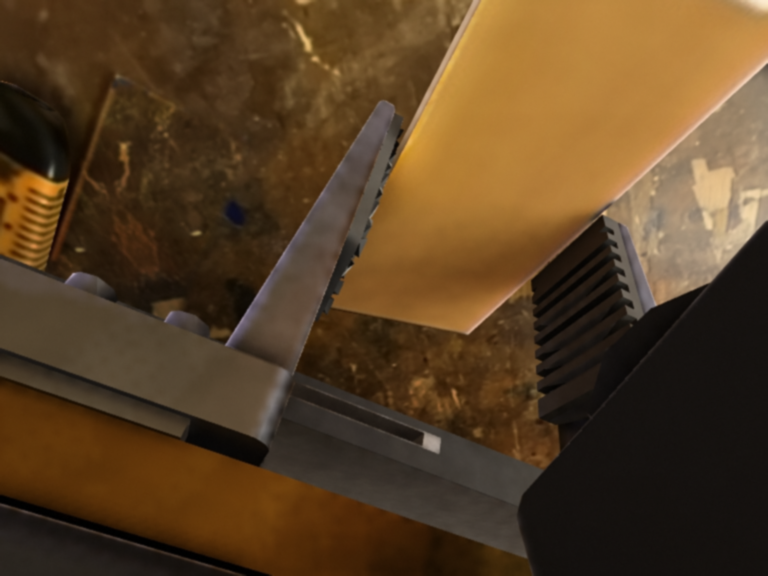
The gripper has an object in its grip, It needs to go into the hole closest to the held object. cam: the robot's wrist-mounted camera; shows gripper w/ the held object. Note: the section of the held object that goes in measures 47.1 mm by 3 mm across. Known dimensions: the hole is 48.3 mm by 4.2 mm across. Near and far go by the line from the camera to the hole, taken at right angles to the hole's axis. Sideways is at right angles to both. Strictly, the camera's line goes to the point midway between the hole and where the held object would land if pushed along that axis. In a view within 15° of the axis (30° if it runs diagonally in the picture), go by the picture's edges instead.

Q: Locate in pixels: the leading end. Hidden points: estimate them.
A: (398, 318)
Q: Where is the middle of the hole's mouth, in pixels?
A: (352, 411)
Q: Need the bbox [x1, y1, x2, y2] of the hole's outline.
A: [273, 376, 424, 446]
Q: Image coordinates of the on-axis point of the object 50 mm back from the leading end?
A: (497, 194)
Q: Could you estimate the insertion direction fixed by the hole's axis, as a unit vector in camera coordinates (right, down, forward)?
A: [-0.39, 0.58, 0.72]
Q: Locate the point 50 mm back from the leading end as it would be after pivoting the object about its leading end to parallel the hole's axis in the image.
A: (496, 192)
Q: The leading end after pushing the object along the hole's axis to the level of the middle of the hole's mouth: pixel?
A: (369, 355)
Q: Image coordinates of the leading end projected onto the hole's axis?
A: (382, 378)
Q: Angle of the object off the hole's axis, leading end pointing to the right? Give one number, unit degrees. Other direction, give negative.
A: -1
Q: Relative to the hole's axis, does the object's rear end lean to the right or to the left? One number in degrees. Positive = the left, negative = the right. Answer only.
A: -1
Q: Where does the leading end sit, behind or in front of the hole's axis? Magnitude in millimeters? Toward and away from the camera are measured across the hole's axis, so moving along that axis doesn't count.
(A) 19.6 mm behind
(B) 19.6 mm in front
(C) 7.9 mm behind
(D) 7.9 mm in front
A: A
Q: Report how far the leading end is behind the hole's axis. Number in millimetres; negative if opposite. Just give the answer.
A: 19.6
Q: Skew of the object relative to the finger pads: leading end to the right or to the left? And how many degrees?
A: 0°
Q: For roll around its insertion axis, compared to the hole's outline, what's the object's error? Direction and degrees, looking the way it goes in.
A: Counterclockwise 15°
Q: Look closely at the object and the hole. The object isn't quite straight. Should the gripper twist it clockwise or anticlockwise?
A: clockwise
